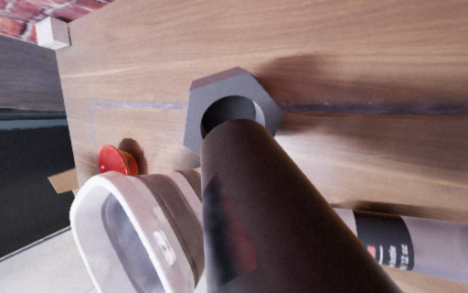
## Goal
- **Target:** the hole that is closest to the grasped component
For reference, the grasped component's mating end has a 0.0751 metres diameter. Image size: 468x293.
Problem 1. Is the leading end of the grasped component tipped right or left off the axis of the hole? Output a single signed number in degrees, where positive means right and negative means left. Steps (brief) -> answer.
Leading end at (235, 148)
50 mm back along its center line: (251, 189)
If it were straight, that would be at (247, 182)
The difference has a component of 2.1 px right
At about 1.32 px/mm, that's 2.1 / 1.32 = 1.6 mm
Its rear end leans asin(1.6 / 50) = 2° that way, so its leading end points left
Answer: -2
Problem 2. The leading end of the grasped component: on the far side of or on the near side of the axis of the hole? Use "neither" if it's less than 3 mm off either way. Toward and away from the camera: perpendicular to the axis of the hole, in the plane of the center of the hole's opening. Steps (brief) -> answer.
Leading end at (235, 148), hole at (233, 128)
Gap along the axis ≈ 34.3 mm
Pushed straight in, it lands at (230, 133)
Its miss has a component of 3.8 px to the far side
Scale that way ≈ 0.76 px/mm
Offset = 3.8 / 0.76 = 5.0 mm
Answer: far side
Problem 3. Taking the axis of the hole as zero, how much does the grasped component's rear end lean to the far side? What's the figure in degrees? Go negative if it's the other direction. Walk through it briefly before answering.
Leading end at (235, 148)
50 mm back along its center line: (251, 189)
If it were straight, that would be at (247, 182)
The difference has a component of 8.6 px to the far side
At about 0.94 px/mm, that's 8.6 / 0.94 = 9.1 mm
Its rear end leans asin(9.1 / 50) = 10° that way, so its leading end points to the near side
Answer: 10
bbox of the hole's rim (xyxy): [200, 95, 264, 155]
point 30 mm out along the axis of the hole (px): (238, 140)
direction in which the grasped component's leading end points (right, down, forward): [-0.24, -0.63, 0.74]
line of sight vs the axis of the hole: 26°
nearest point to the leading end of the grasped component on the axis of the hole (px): (238, 142)
